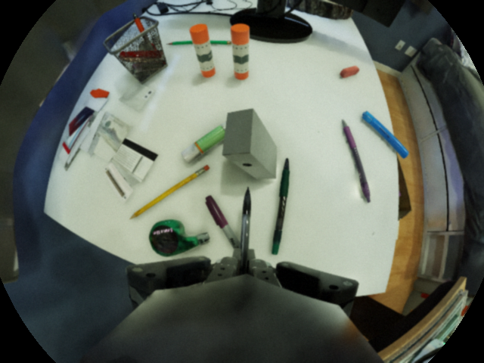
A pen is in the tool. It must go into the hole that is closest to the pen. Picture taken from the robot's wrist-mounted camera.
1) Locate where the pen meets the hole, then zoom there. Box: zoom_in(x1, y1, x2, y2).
zoom_in(180, 130, 280, 230)
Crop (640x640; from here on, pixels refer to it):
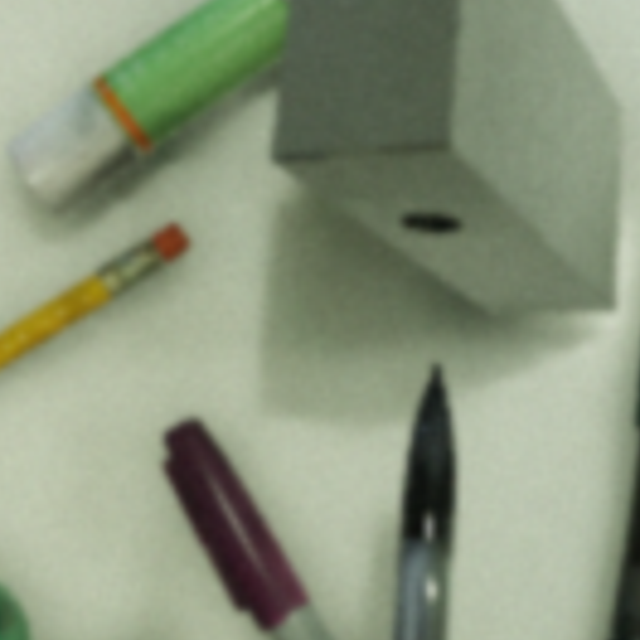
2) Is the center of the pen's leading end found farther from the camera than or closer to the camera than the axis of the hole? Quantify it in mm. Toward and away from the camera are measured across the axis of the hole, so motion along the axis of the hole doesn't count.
Hard to tell from this view: somewhere between 7.0 mm closer and 5.0 mm farther. I'd look again from closer, or from another side.
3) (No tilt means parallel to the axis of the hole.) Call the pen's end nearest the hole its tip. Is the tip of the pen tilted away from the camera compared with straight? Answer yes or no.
yes
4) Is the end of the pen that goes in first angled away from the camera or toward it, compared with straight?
away
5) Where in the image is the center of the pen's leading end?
[436, 365]
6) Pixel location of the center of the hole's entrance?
[431, 223]
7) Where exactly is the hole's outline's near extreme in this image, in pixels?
[431, 214]
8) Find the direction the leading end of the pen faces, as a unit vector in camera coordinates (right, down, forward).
[0.07, -0.94, 0.33]
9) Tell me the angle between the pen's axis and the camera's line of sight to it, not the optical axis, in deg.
73°
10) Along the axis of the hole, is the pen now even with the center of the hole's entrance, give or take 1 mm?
no
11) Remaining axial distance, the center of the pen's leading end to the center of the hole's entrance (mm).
22.5 mm
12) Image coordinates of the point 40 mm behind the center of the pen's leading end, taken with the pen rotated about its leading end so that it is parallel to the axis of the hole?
[417, 619]
